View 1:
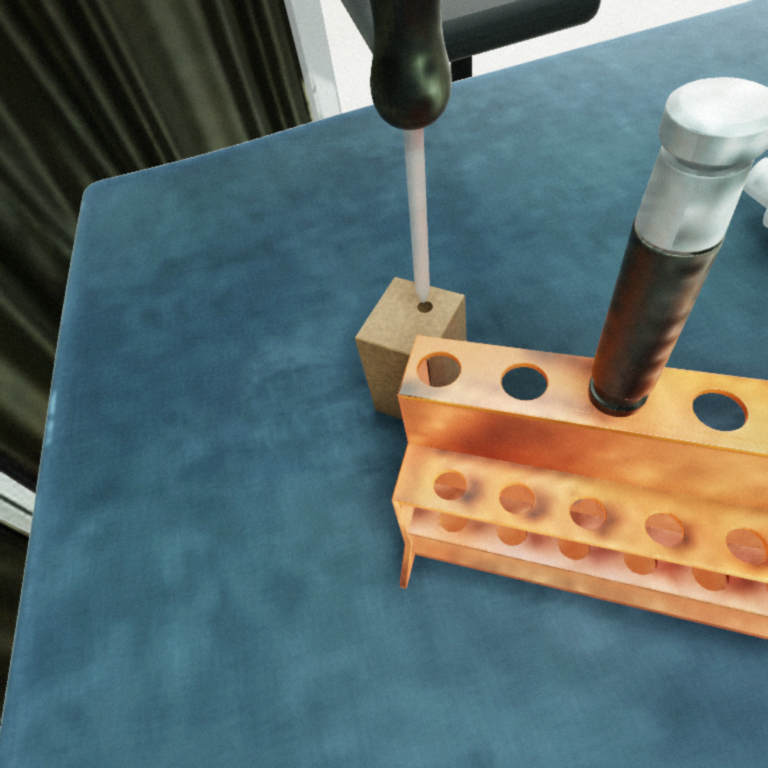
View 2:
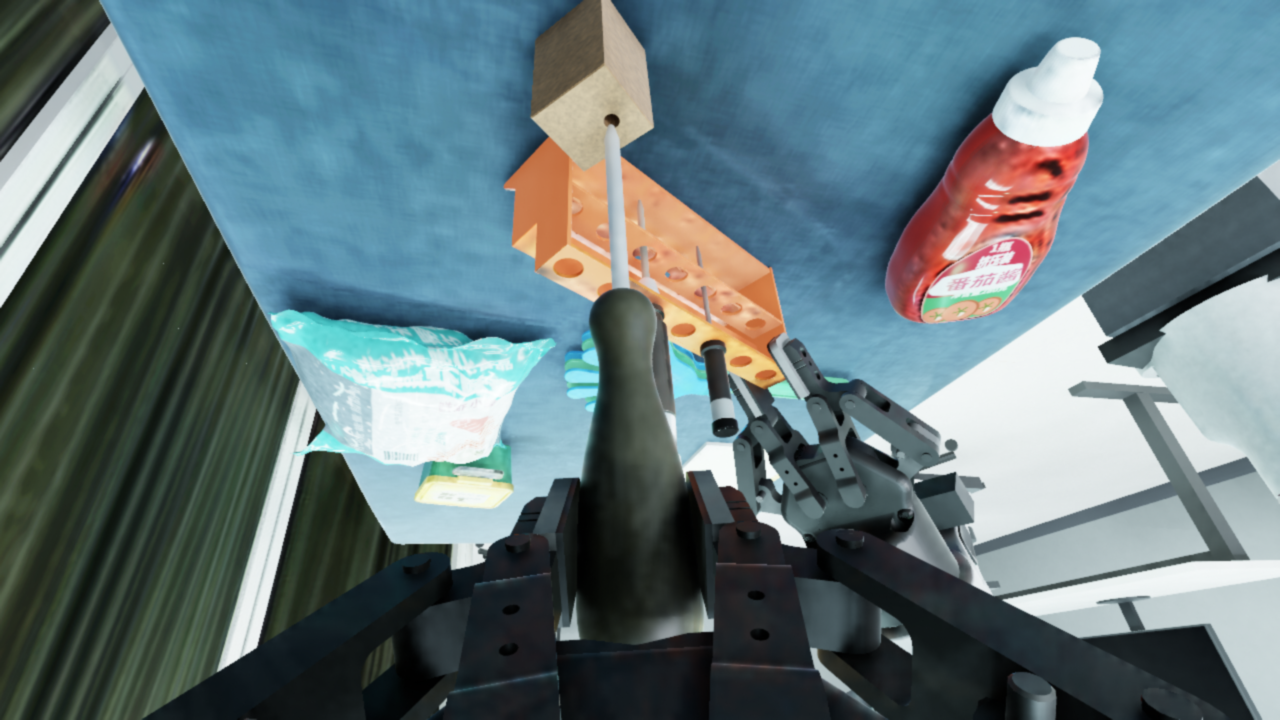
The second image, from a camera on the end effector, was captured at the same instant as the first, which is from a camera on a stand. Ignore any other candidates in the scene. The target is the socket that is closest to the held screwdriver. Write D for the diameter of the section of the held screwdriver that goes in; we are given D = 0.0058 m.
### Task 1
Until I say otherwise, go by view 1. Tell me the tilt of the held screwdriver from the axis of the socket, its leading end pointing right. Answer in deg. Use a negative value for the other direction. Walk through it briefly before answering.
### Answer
Leading end at (423, 300)
50 mm back along its center line: (417, 199)
If it were straight, that would be at (410, 193)
The difference has a component of 6.1 px right
At about 3.12 px/mm, that's 6.1 / 3.12 = 2.0 mm
Its tail end leans asin(2.0 / 50) = 2° that way, so its leading end points left
Answer: -2
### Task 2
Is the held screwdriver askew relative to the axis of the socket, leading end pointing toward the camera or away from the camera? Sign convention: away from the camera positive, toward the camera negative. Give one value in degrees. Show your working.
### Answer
Leading end at (423, 300)
50 mm back along its center line: (417, 199)
If it were straight, that would be at (410, 193)
The difference has a component of 6.7 px toward the camera
At about 1.93 px/mm, that's 6.7 / 1.93 = 3.5 mm
Its tail end leans asin(3.5 / 50) = 4° that way, so its leading end points away from the camera
Answer: +4
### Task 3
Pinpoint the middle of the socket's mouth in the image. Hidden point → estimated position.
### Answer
(425, 306)
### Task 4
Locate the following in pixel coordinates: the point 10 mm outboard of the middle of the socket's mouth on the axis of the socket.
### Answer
(422, 289)
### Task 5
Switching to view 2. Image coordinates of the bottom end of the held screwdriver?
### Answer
(611, 127)
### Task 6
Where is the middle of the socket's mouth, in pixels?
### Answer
(611, 121)
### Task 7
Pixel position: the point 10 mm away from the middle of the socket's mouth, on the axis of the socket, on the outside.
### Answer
(612, 137)
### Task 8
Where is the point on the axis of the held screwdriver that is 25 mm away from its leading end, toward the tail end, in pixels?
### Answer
(613, 175)
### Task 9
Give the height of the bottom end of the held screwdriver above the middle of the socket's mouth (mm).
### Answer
4.0
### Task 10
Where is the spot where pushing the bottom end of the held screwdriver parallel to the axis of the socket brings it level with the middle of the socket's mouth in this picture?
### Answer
(610, 120)
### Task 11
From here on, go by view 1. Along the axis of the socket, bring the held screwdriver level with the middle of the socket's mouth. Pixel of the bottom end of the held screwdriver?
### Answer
(423, 306)
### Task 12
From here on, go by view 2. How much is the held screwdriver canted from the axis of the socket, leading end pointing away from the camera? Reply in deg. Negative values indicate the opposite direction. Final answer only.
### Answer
-5
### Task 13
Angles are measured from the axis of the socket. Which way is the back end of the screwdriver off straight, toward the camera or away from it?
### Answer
Away from the camera, by 5°.
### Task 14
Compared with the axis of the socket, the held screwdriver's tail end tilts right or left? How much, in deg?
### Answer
0°
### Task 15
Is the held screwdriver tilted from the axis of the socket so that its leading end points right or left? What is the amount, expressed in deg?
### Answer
0°
